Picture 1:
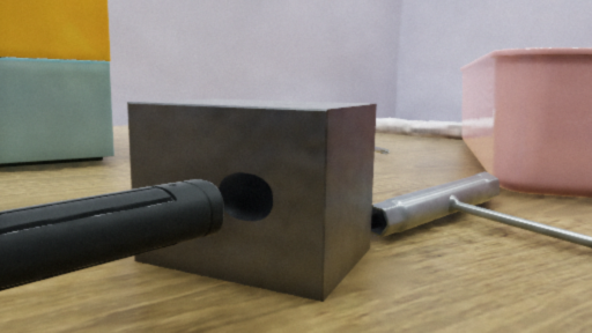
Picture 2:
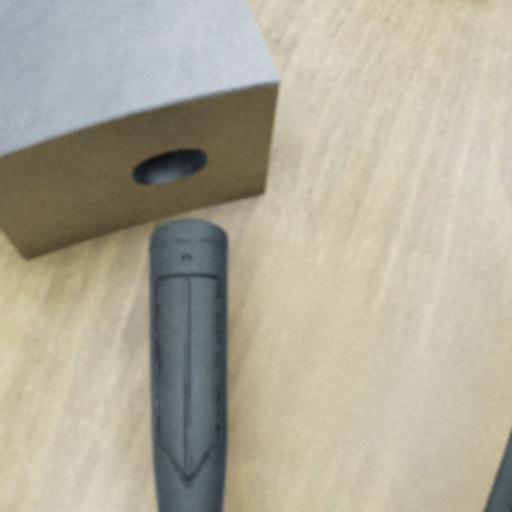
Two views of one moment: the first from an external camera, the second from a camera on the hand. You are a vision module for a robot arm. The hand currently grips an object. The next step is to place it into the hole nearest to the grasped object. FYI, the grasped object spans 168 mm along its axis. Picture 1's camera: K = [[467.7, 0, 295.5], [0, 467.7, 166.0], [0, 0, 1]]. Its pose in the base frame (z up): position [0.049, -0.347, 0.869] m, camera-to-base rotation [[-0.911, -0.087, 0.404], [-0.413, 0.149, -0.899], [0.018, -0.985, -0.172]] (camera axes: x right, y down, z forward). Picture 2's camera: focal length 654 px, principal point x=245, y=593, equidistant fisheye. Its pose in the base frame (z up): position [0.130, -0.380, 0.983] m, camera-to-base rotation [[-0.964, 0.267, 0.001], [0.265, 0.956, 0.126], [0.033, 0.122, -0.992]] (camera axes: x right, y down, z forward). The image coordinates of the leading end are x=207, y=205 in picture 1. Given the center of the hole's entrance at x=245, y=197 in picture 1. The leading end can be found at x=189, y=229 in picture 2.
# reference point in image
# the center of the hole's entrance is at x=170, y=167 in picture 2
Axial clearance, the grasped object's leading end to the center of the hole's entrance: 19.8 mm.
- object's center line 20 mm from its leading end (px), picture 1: x=140, y=219
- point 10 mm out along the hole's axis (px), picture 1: x=227, y=204
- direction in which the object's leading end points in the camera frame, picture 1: [0.63, -0.10, 0.77]
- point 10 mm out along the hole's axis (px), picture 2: x=179, y=199
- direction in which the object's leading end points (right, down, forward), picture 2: [-0.01, -1.00, -0.10]
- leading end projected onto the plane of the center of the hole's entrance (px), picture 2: x=169, y=163
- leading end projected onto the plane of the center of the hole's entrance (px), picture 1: x=244, y=191
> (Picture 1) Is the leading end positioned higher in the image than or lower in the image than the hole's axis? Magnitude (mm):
1.6 mm higher
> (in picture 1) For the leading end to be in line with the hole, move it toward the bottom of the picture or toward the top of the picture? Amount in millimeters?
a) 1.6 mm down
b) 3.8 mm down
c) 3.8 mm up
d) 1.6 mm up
a
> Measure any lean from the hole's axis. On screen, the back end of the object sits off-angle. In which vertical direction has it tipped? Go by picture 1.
Up
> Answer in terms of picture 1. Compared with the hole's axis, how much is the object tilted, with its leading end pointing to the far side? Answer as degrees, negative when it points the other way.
-12.9
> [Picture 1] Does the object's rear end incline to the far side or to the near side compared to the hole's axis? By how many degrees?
12.9° to the far side
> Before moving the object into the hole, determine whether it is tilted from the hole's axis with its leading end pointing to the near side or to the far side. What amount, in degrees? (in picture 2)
2.4° to the far side
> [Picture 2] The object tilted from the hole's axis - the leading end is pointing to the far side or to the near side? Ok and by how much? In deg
2.4° to the far side
